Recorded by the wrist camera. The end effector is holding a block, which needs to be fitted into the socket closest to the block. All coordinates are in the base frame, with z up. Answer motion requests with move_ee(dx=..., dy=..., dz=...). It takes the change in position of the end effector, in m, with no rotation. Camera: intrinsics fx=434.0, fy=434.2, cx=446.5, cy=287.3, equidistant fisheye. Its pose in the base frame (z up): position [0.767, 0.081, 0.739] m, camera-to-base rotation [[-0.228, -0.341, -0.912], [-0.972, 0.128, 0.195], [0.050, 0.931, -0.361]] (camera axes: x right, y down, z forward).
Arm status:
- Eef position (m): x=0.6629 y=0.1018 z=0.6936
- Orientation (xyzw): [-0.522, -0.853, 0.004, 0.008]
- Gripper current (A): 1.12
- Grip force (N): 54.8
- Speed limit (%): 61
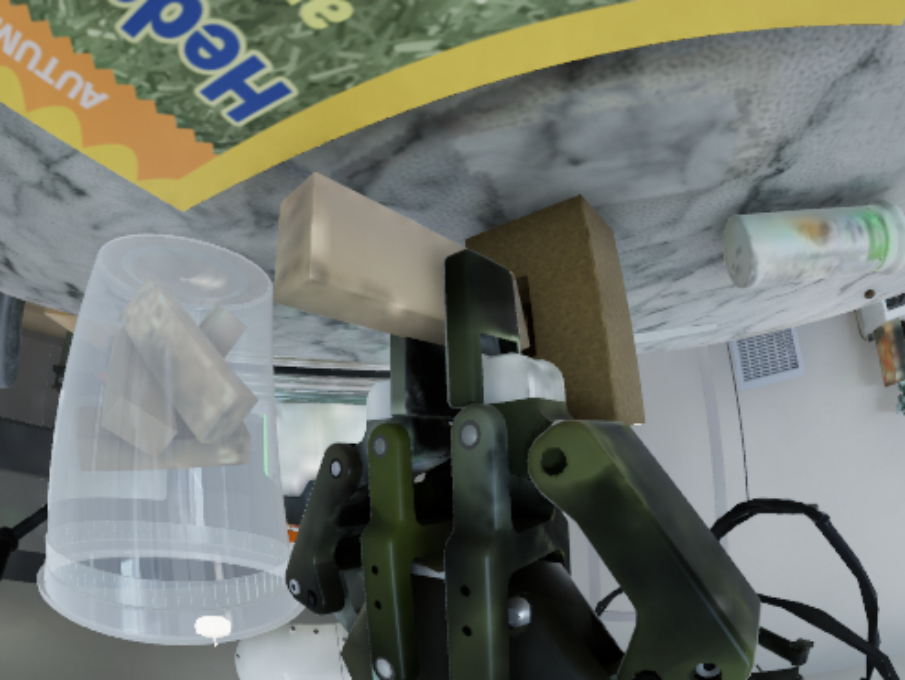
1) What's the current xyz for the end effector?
x=0.6629 y=0.1018 z=0.6936
